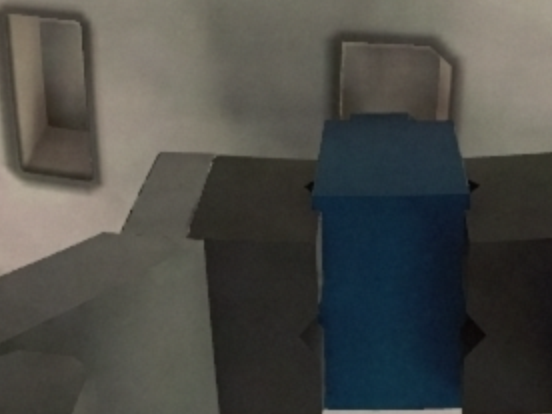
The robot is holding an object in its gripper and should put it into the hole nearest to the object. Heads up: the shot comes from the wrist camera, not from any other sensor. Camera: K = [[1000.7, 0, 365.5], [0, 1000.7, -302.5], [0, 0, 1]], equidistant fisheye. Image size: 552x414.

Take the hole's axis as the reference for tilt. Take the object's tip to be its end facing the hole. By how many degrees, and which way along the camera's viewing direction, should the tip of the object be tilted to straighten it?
10° toward the camera
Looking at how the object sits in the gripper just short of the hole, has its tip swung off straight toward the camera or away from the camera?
Its tip has swung 10° away from the camera.
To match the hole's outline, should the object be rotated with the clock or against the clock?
with
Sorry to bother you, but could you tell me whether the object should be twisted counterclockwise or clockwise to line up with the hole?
Clockwise
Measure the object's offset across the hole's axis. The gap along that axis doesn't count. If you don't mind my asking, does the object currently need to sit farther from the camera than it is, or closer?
closer
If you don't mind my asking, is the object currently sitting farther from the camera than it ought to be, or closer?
farther
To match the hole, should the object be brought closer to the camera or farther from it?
Closer
